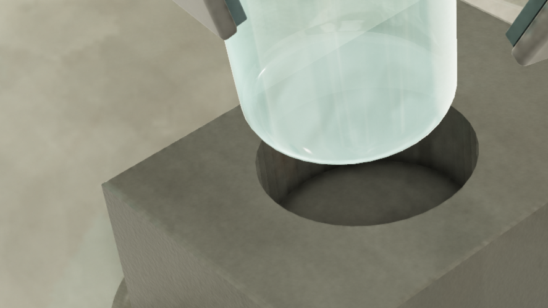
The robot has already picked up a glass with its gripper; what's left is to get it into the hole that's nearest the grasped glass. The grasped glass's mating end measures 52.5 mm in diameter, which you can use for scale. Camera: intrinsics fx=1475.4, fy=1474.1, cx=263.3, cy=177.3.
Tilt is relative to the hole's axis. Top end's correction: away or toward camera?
away

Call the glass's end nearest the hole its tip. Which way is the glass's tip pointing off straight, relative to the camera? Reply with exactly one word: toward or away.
away

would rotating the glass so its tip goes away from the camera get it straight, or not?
no

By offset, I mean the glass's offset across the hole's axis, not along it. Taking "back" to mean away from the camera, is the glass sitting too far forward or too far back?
too far back

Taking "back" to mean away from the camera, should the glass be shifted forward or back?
forward

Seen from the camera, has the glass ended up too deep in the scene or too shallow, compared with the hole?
Too deep

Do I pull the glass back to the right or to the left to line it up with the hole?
right

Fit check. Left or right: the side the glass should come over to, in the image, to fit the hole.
Right
